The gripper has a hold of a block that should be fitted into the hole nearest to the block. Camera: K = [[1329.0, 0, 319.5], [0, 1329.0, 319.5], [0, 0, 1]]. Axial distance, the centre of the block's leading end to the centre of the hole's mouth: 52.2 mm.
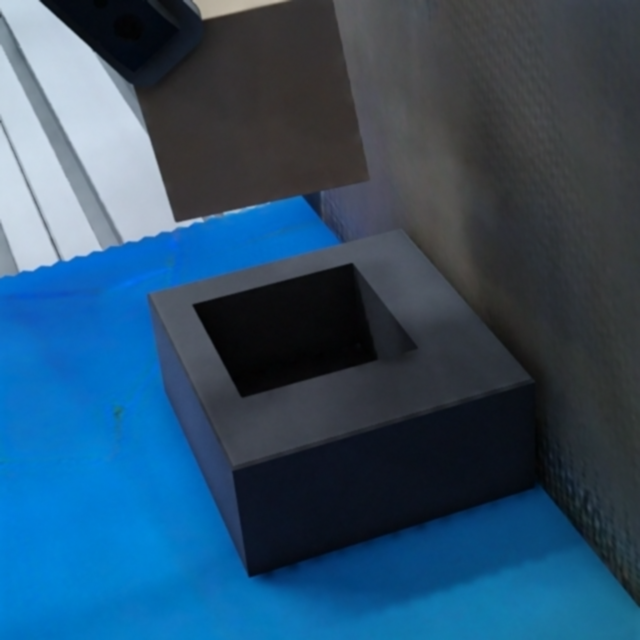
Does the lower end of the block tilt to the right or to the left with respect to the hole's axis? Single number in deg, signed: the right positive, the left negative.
6.8
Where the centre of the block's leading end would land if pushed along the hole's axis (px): (288, 326)
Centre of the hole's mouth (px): (300, 325)
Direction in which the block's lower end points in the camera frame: [0.20, 0.81, 0.54]
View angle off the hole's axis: 56.5 degrees
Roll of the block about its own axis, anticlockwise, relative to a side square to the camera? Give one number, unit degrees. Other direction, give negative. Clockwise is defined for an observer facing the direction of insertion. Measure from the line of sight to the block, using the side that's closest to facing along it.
-3.8
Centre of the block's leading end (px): (268, 158)
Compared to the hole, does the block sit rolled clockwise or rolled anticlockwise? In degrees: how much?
Clockwise, 15.4 degrees
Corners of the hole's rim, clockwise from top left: (191, 304), (352, 262), (418, 348), (241, 398)
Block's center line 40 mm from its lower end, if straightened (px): (250, 9)
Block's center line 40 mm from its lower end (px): (231, 12)
